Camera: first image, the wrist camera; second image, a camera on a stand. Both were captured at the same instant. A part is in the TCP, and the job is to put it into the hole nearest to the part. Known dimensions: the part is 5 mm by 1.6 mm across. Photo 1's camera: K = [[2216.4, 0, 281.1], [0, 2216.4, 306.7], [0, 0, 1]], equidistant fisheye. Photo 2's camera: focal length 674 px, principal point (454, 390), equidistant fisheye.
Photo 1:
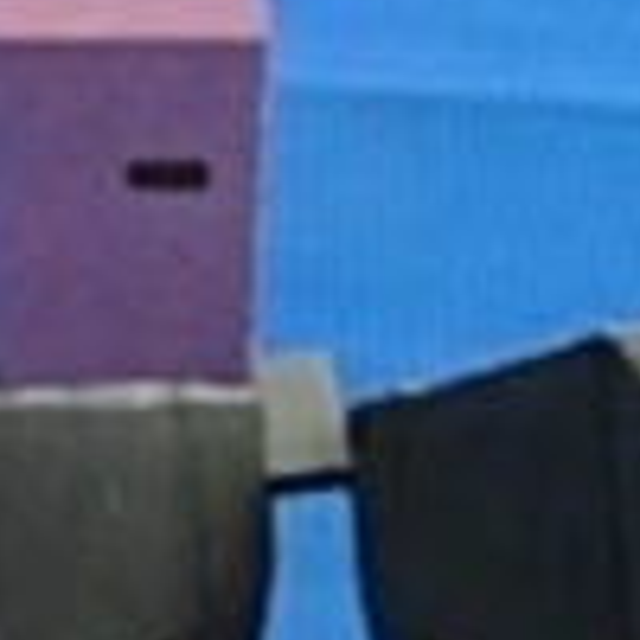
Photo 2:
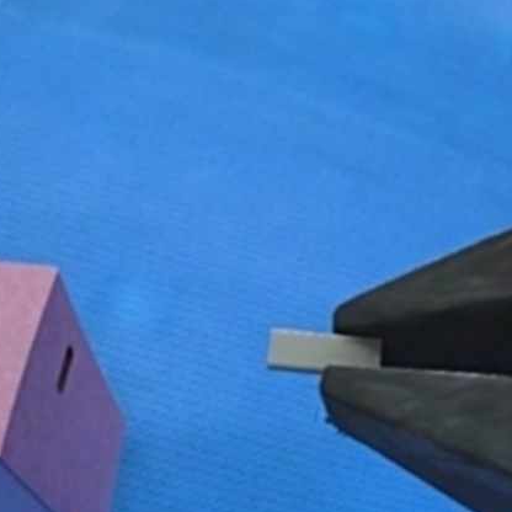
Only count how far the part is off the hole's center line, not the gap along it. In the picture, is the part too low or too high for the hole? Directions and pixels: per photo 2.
It's too high in the picture.
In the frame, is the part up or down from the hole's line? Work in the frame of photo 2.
It's up from the line in the frame.
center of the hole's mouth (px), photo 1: (168, 175)
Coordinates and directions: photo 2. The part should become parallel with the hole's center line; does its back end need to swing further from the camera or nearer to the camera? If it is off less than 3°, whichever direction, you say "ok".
ok
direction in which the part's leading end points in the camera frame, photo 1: [-0.09, -0.47, 0.87]
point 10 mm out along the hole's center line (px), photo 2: (144, 378)
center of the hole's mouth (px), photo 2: (65, 369)
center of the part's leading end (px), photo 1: (286, 366)
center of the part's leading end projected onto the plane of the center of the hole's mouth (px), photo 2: (81, 328)
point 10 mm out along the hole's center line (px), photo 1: (174, 242)
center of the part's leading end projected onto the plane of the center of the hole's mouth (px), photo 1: (257, 191)
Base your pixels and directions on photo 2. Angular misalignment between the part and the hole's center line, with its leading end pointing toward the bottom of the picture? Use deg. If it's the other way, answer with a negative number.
1
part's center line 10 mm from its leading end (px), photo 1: (303, 453)
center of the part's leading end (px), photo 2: (270, 349)
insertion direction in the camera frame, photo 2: [-0.97, -0.11, -0.20]
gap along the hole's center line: 23.8 mm
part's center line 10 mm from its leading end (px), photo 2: (354, 357)
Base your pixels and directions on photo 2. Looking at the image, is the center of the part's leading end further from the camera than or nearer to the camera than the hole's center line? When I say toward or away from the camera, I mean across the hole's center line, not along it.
further
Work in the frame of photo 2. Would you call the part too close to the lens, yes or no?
No
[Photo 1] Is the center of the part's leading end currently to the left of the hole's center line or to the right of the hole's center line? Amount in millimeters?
right, 6.0 mm
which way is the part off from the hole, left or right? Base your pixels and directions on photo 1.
right
